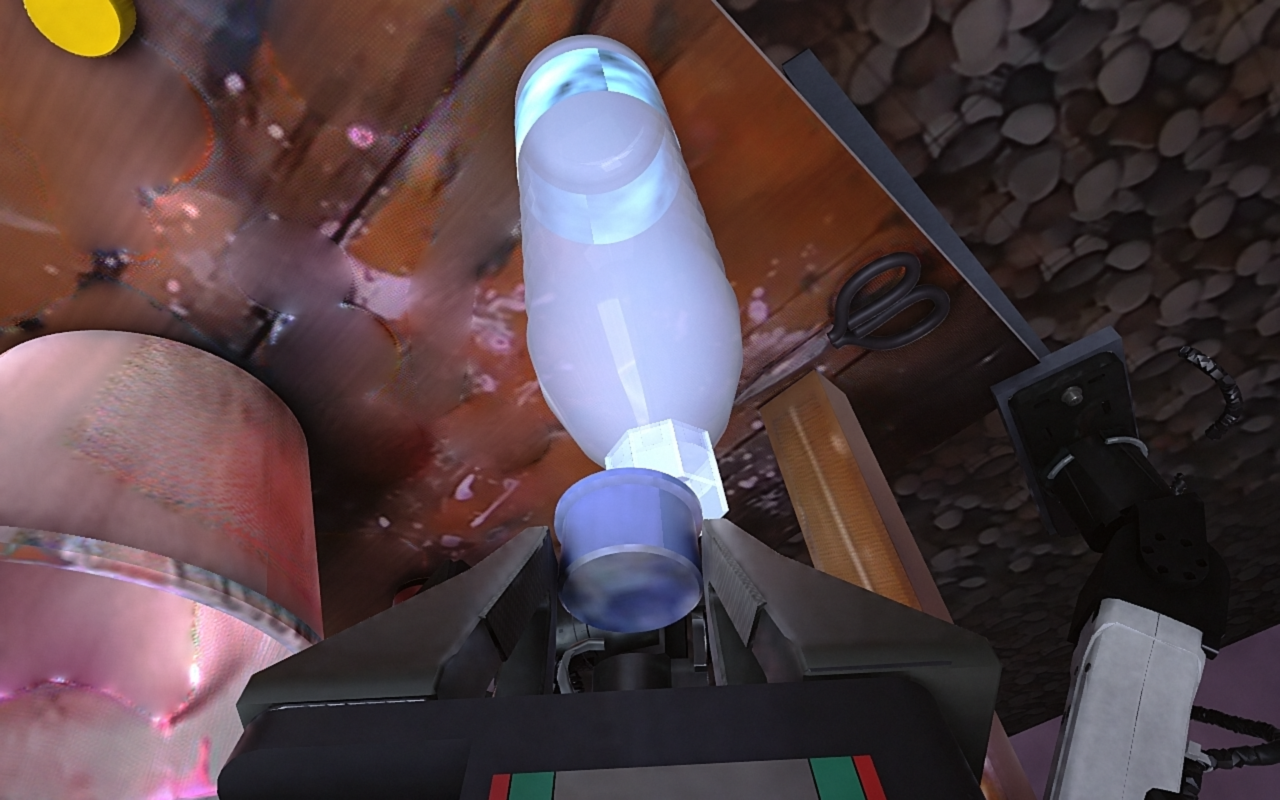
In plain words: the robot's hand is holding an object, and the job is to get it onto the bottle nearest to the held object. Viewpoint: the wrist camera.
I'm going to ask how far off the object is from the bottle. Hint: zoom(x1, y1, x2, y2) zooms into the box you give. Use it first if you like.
zoom(440, 320, 780, 660)
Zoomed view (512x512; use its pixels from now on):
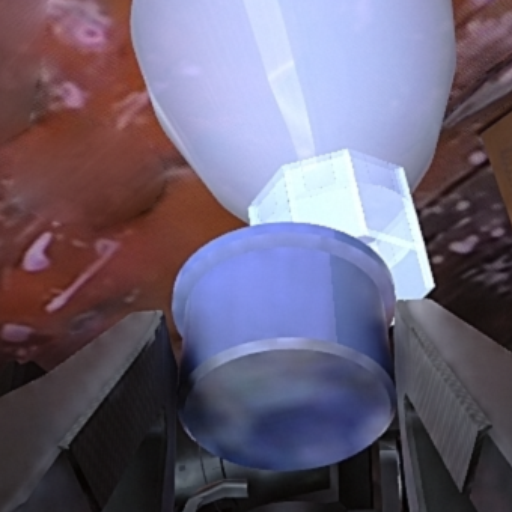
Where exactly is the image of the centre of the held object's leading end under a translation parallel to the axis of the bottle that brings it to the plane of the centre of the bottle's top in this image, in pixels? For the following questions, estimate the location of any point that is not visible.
(281, 284)
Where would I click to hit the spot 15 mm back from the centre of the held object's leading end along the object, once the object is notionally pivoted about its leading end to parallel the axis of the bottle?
(297, 386)
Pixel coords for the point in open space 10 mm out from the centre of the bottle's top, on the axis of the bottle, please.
(359, 341)
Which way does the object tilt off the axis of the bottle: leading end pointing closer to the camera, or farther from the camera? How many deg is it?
5° farther
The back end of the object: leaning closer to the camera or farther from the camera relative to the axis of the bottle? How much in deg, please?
5° closer
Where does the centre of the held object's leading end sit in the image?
(284, 299)
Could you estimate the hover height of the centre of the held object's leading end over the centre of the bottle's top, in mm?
2.8
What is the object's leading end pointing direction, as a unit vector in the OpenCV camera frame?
[-0.03, -0.65, 0.76]
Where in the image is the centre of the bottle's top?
(348, 287)
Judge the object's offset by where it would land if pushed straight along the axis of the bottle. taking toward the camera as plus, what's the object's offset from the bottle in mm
+3.8 mm
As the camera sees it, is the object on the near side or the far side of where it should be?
the near side
